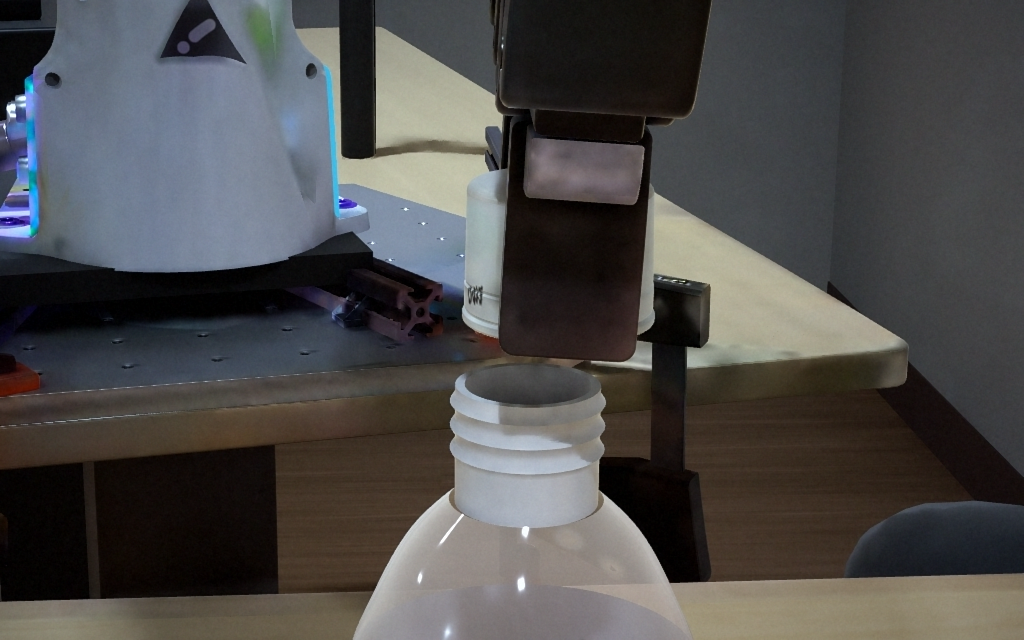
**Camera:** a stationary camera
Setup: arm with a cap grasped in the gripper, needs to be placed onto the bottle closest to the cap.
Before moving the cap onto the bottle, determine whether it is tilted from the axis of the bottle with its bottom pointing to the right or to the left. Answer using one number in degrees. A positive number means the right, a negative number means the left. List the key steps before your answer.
Bottom at x=558, y=319
10 mm back along its center line: x=559, y=261
If it were straight, that would be at x=559, y=261
The difference has a component of 0.1 px to the left
At about 6.02 px/mm, that's 0.1 / 6.02 = 0.0 mm
Its rear end leans asin(0.0 / 10) = 0° that way
Final answer: 0
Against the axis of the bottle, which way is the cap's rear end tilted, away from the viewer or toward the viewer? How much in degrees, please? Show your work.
If it were straight, the cap would be seen about 74° from end-on
It's seen about 74° from end-on
Its rear end leans 74 - 74 = 0°
Final answer: 0 degrees
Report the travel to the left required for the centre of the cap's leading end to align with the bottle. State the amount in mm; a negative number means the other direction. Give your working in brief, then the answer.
Bottom at x=558, y=319, bottle at x=528, y=384
Gap along the axis ≈ 12.9 mm
Pushed straight on, it lands at x=556, y=392
Its miss has a component of 28.6 px to the right
Scale that way ≈ 5.87 px/mm
Offset = 28.6 / 5.87 = 4.9 mm
Final answer: +4.9
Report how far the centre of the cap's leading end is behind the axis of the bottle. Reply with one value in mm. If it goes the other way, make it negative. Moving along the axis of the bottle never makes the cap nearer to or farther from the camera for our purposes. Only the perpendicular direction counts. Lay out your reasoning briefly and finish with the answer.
Bottom at x=558, y=319, bottle at x=528, y=384
Gap along the axis ≈ 12.9 mm
Pushed straight on, it lands at x=556, y=392
Its miss has a component of 7.2 px toward the viewer
Scale that way ≈ 1.83 px/mm
Offset = 7.2 / 1.83 = 3.9 mm
Final answer: -3.9
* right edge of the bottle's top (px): x=601, y=385
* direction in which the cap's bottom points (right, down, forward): [-0.01, 0.96, 0.27]
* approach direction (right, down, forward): [-0.01, 0.96, 0.28]
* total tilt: 0 degrees
